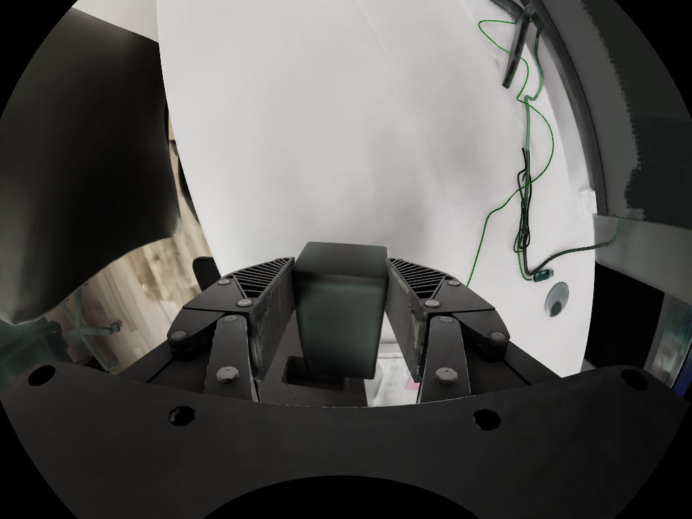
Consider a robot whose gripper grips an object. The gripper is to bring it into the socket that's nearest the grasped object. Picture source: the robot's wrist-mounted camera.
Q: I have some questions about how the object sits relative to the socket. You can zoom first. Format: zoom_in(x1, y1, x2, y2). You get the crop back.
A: zoom_in(210, 210, 490, 490)
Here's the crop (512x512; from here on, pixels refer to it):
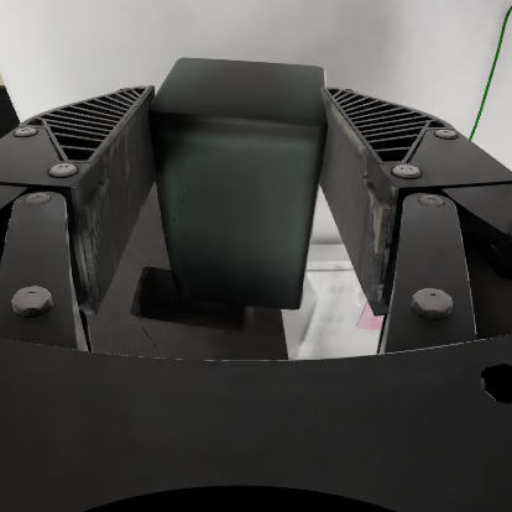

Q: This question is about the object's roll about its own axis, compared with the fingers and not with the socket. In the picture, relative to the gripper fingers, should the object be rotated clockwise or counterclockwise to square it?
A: It should be rotated counterclockwise.

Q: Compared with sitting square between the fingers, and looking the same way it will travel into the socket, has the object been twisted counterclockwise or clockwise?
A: clockwise

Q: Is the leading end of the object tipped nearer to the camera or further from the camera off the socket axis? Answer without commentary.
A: Further

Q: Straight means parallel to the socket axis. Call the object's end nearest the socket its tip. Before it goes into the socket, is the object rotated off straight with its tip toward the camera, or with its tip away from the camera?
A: It's rotated with its tip away from the camera.

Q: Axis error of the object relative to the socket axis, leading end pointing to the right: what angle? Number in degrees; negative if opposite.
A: 7.9

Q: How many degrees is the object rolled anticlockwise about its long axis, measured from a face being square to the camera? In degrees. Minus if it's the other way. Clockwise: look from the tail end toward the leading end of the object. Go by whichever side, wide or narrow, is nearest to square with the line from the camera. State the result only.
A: -6.9

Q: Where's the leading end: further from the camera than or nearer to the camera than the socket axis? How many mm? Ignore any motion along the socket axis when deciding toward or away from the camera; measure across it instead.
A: 2.5 mm nearer

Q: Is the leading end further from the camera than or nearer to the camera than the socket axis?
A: Nearer

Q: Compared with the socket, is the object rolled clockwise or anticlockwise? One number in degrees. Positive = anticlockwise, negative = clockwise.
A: -7.2

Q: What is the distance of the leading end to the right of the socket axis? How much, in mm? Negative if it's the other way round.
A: 17.8
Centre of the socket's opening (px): [194, 297]
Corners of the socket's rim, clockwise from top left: [142, 265], [251, 280], [255, 332], [129, 315]
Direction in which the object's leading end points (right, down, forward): [-0.01, 0.86, 0.52]
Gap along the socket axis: 19.6 mm
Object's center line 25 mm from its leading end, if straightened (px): [254, 221]
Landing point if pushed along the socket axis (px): [235, 309]
